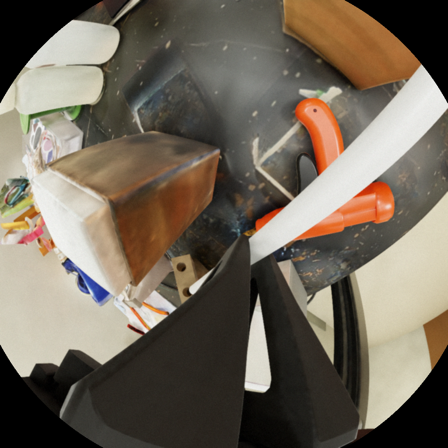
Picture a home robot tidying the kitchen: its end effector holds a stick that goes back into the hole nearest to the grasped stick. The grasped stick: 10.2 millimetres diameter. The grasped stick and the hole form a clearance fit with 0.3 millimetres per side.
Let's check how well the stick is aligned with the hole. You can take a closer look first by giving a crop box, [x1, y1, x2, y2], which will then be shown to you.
[150, 240, 250, 340]
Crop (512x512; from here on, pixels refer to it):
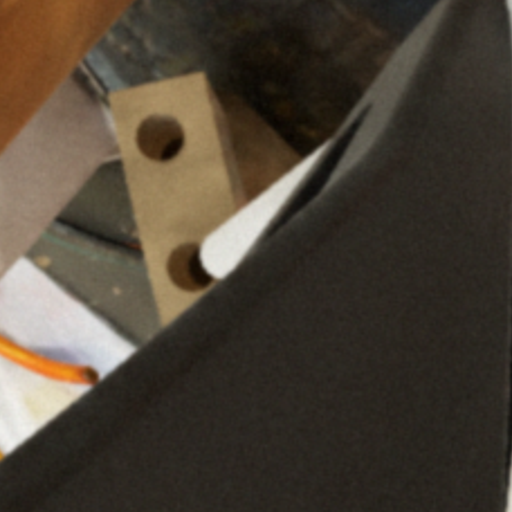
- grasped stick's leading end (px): (224, 255)
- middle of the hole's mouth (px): (191, 267)
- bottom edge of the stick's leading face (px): (224, 280)
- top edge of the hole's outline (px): (192, 242)
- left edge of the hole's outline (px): (166, 265)
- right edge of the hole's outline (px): (217, 268)
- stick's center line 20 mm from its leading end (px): (246, 241)
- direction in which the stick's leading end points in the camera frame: [-0.37, 0.47, 0.80]
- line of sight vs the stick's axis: 15°
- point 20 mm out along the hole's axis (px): (179, 267)

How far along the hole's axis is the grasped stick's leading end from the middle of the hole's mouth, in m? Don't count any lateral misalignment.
Hard to tell from nearly end-on: probably 0.0070 to 0.0280 m. A side view would help.
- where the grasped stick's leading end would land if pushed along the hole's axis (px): (227, 256)

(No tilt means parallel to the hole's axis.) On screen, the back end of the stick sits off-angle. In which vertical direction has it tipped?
Up

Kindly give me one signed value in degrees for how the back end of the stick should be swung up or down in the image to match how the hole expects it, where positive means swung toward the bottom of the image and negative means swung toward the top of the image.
+8°

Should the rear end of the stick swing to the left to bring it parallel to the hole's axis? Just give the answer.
yes

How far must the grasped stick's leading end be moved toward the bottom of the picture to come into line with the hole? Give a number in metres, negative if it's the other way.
0.0029

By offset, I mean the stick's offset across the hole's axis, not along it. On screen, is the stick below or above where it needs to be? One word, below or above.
above
